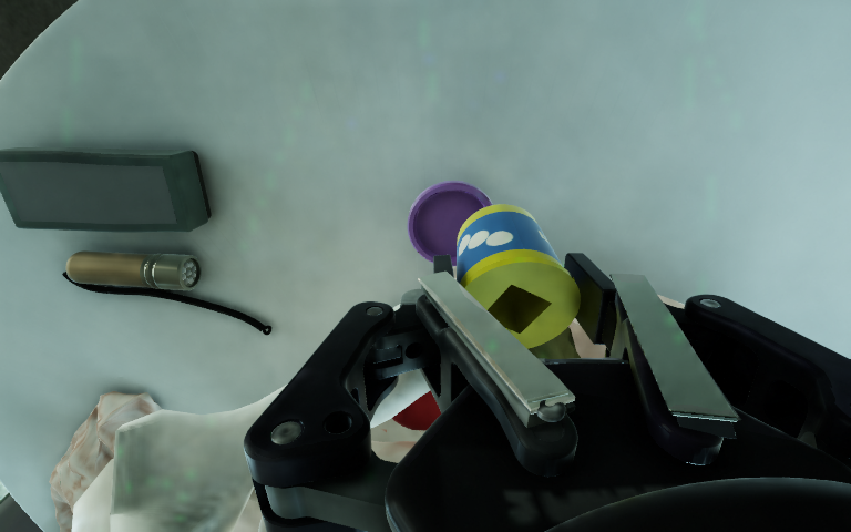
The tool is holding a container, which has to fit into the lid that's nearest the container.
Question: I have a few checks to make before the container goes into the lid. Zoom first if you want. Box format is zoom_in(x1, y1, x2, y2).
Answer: zoom_in(360, 90, 660, 390)
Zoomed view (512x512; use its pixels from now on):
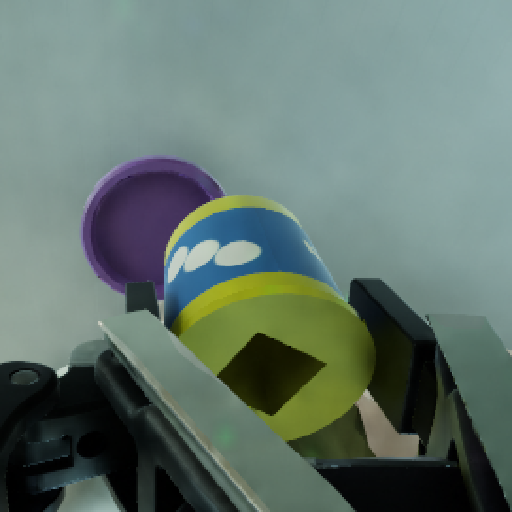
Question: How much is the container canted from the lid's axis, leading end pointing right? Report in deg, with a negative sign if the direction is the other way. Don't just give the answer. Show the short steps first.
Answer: Leading end at x=233, y=252
30 mm back along its center line: x=252, y=322
If it were straight, that would be at x=246, y=300
The difference has a component of 4.6 px right
At about 4.25 px/mm, that's 4.6 / 4.25 = 1.1 mm
Its tail end leans asin(1.1 / 30) = 2° that way, so its leading end points left
Answer: -2
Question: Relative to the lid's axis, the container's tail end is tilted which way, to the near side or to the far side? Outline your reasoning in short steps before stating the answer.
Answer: If it were straight, the container would be seen about 23° from end-on
It's seen about 36° from end-on
Its tail end leans 36 - 23 = 13° to the far side, so its leading end points to the near side
Answer: far side
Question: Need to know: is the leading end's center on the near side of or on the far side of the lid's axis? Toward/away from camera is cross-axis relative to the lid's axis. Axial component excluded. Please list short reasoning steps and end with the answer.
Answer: Leading end at x=233, y=252, lid at x=156, y=234
Gap along the axis ≈ 37.6 mm
Pushed straight in, it lands at x=222, y=209
Its miss has a component of 16.3 px to the near side
Scale that way ≈ 2.86 px/mm
Offset = 16.3 / 2.86 = 5.7 mm
Answer: near side
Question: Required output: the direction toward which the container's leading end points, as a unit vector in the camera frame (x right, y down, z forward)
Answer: [-0.01, -0.62, 0.78]
